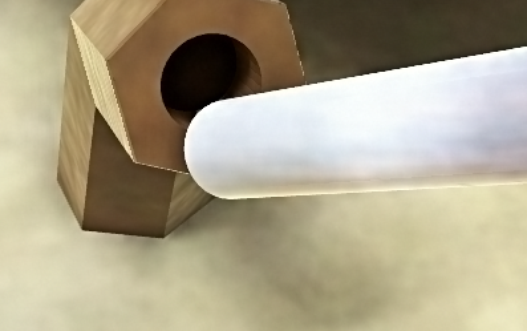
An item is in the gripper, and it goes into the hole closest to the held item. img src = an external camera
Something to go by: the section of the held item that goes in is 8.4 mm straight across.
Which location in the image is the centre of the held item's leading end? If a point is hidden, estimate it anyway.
(227, 149)

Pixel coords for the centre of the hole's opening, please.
(211, 84)

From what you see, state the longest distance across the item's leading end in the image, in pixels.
99 px

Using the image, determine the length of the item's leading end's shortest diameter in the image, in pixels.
89 px

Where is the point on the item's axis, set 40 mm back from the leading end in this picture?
(485, 119)

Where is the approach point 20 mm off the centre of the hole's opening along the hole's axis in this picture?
(261, 131)

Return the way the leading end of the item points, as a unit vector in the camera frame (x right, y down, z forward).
[-0.45, 0.10, 0.89]

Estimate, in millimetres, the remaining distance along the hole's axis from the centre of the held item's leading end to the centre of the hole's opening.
9 mm

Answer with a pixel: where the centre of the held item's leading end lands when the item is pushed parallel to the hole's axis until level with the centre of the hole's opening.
(206, 127)

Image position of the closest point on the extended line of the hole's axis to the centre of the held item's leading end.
(232, 103)

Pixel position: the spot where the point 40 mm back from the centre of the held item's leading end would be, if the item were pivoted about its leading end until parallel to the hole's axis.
(358, 289)

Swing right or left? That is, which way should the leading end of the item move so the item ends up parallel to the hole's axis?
Right

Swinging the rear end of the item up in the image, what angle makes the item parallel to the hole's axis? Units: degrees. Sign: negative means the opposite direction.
-14.4

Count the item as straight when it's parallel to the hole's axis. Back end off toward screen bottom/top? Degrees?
Toward screen top, 14.4°

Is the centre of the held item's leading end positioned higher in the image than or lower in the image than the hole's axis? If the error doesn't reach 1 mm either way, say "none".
Lower

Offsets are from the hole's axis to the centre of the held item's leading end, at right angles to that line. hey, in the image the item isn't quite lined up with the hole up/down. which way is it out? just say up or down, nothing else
down
